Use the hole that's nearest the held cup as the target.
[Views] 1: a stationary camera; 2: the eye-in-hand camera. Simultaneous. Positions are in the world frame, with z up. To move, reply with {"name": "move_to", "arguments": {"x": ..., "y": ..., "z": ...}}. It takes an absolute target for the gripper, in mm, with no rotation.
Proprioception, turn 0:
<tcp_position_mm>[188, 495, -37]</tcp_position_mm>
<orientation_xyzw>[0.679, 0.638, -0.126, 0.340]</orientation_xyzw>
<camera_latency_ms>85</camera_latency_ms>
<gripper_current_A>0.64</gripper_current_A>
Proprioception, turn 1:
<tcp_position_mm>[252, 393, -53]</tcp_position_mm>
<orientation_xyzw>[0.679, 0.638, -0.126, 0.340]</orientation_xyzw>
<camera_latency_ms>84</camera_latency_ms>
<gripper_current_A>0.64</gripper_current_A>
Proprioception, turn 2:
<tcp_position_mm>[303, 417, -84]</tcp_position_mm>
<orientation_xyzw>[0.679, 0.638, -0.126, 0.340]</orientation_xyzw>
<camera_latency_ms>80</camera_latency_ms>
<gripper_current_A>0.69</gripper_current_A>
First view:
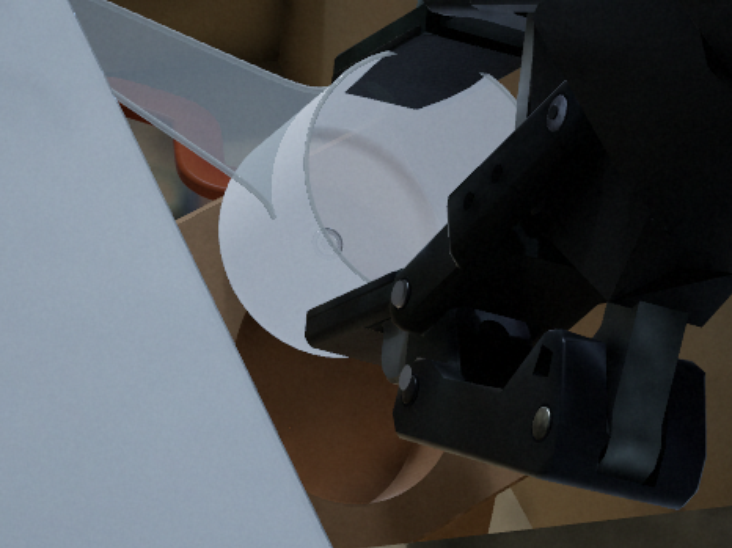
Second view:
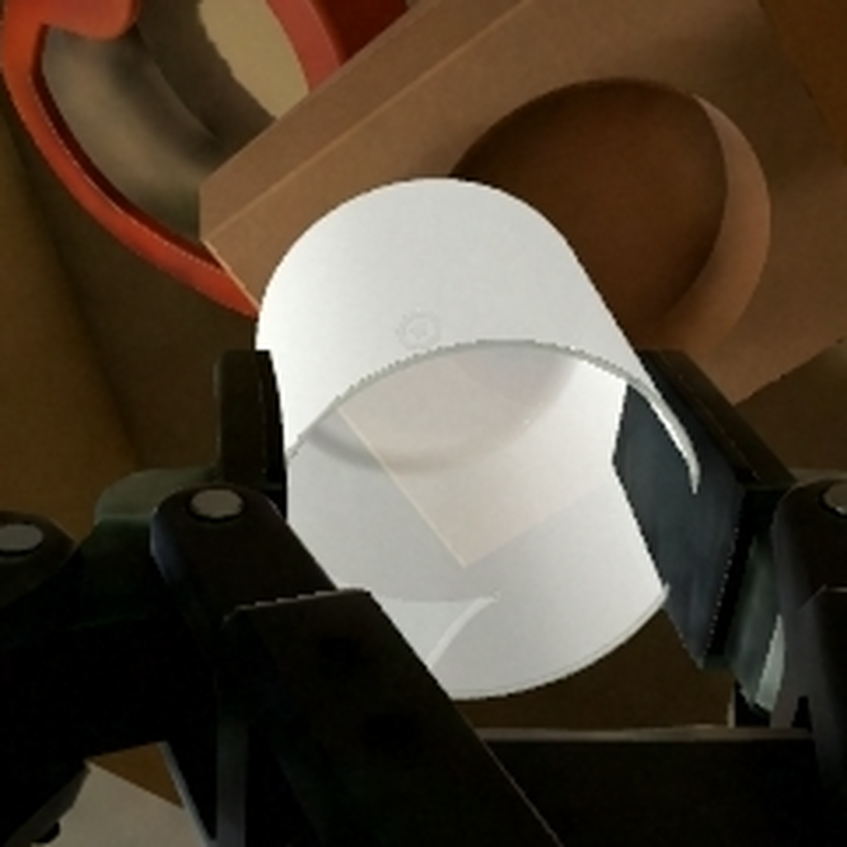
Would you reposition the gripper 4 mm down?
{"name": "move_to", "arguments": {"x": 303, "y": 417, "z": -88}}
